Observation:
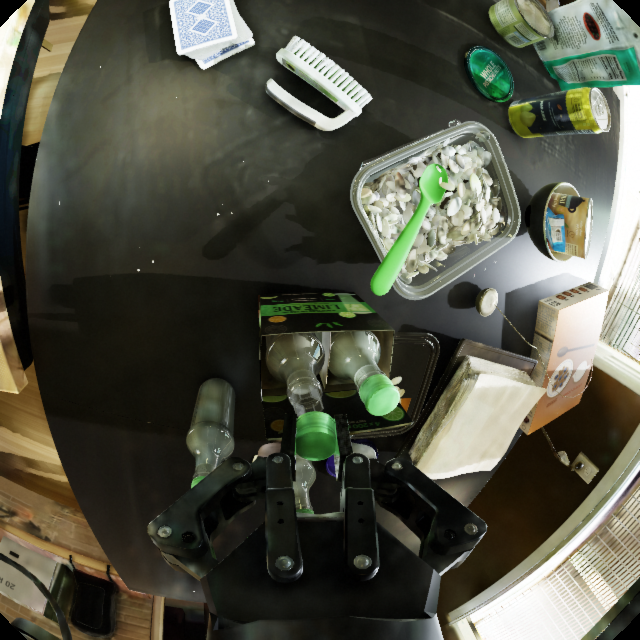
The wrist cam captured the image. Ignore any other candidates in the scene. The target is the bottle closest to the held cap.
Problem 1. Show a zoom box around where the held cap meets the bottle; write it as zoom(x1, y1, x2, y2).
zoom(260, 380, 360, 480)
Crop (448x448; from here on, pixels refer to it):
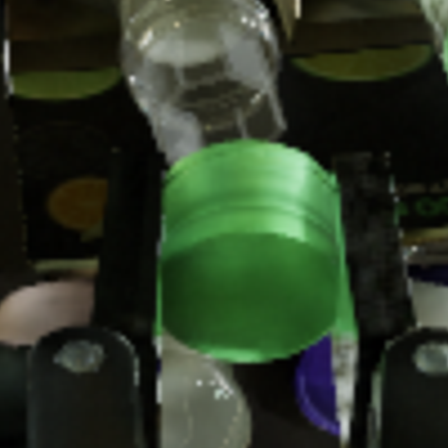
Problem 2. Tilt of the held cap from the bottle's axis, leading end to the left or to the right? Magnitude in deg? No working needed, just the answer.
9.2° right
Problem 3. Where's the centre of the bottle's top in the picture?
(219, 125)
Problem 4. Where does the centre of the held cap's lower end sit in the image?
(245, 208)
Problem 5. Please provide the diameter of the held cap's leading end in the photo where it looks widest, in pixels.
186
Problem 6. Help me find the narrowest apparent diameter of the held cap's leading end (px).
132
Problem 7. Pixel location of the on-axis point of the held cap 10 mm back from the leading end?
(247, 260)
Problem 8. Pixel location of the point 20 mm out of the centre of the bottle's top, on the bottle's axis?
(244, 215)
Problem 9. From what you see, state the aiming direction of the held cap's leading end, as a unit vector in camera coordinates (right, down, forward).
[-0.04, -0.39, 0.92]
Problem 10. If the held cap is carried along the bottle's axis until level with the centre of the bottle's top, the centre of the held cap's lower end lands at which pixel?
(221, 124)
